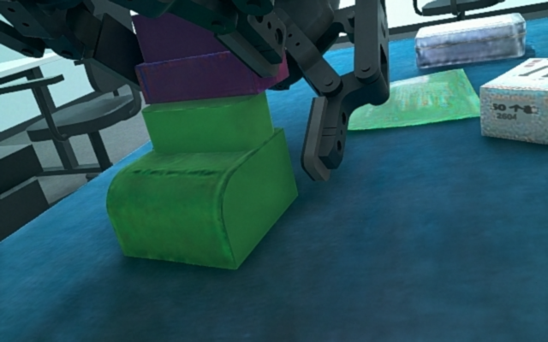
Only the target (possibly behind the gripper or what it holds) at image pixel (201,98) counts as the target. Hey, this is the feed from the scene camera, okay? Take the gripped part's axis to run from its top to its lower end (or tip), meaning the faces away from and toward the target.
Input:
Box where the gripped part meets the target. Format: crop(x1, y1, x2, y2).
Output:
crop(50, 0, 360, 310)
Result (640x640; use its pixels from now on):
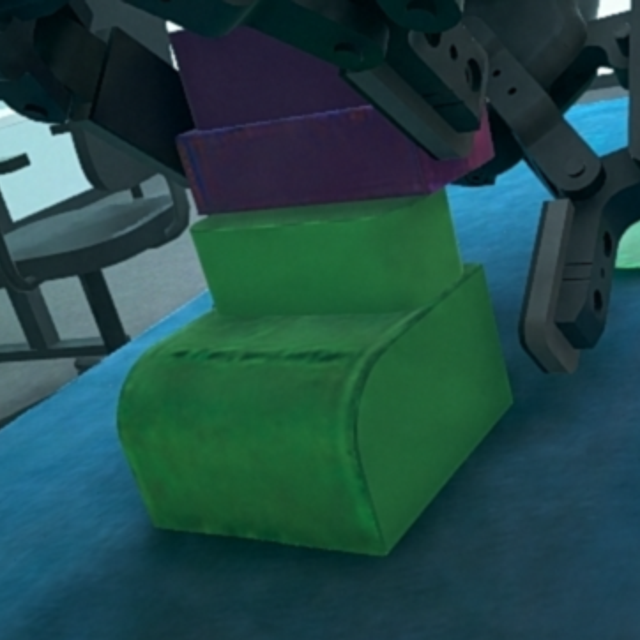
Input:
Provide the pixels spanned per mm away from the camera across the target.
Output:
0.9
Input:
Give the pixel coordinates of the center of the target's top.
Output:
x=313, y=204
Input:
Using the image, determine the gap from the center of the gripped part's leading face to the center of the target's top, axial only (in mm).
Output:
1
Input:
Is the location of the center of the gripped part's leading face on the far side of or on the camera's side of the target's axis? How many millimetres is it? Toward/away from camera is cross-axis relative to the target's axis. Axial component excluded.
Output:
4 mm to the far side
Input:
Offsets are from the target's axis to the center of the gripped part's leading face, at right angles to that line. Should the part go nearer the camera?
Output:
Yes
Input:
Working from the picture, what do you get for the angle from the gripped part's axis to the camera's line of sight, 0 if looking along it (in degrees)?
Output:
79
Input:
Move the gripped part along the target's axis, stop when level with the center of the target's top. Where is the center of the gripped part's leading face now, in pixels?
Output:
x=345, y=192
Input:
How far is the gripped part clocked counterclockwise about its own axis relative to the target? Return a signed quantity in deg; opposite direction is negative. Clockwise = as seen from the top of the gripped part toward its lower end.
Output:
0
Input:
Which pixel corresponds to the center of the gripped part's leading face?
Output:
x=344, y=188
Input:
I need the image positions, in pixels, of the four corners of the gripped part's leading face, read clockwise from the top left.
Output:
x=197, y=218, x=278, y=180, x=495, y=156, x=430, y=198
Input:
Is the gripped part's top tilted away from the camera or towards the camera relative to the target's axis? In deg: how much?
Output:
0°
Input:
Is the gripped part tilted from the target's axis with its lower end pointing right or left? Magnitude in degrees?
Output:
0°
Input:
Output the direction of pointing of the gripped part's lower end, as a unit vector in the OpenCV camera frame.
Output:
[0.21, 0.90, 0.38]
